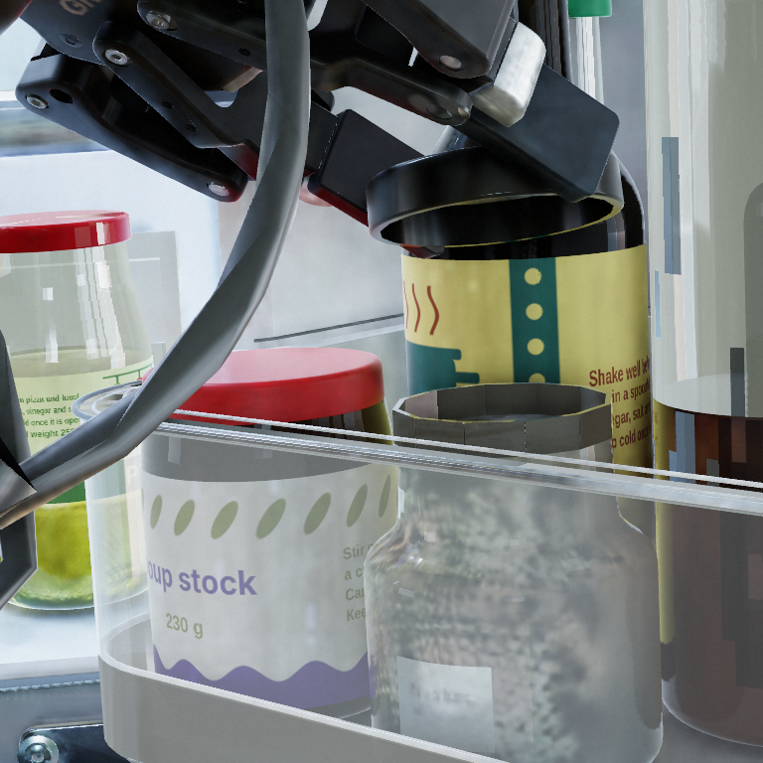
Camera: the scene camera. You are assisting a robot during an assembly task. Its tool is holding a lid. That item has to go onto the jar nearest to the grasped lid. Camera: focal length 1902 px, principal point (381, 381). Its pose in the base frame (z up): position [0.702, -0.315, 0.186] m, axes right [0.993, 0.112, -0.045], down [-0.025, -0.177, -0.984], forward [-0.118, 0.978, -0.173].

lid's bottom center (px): (496, 222)
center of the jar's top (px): (503, 400)
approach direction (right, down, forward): [0.05, 0.98, 0.17]
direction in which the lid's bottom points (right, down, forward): [0.10, 0.99, -0.11]
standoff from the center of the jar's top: 42.5 mm
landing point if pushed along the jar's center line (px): (502, 403)
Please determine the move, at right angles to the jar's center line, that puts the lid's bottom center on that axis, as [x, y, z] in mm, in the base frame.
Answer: [-0.1, 3.7, 0.0]
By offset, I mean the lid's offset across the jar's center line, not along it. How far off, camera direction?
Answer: 3.7 mm too close to the camera.
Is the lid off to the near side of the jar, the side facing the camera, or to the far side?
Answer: near
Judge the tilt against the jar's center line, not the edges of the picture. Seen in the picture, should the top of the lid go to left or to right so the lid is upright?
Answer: right
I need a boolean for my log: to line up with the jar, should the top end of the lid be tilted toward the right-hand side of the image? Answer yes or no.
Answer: yes
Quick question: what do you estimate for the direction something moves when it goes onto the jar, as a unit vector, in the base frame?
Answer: [0.00, 0.00, -1.00]
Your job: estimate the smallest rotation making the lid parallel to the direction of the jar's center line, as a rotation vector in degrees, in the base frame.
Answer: [16, 5, 0]
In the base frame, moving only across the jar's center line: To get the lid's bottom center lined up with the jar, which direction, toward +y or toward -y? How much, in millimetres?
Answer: +y, 3.7 mm
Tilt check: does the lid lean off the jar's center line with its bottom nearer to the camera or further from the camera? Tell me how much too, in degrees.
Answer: nearer, 16°
